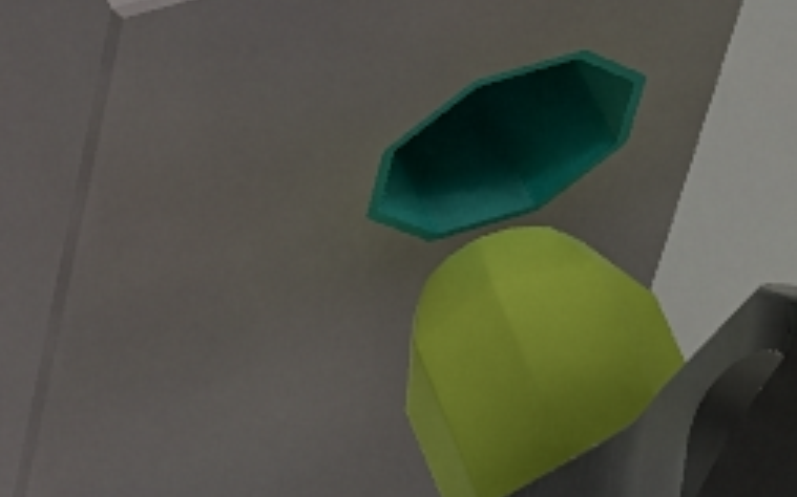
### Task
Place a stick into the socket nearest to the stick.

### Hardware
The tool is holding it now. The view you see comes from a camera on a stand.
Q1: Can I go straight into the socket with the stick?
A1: No. Swing the stick's rear end 2.6 deg to the right and 10.9 deg further from the camera, pivoting on its leading end. Move the stick 4.9 mm to the right and 9.7 mm nearer to the camera. Then guide it straight in.

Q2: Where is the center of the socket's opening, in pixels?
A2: [506, 146]

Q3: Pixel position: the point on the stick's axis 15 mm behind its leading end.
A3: [566, 436]

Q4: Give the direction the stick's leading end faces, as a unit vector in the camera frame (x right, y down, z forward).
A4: [-0.32, -0.70, 0.64]

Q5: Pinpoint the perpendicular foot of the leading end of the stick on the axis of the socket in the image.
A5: [534, 200]

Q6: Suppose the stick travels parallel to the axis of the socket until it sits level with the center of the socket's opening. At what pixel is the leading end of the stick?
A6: [473, 231]

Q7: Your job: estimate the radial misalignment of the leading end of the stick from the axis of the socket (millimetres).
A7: 10.8 mm
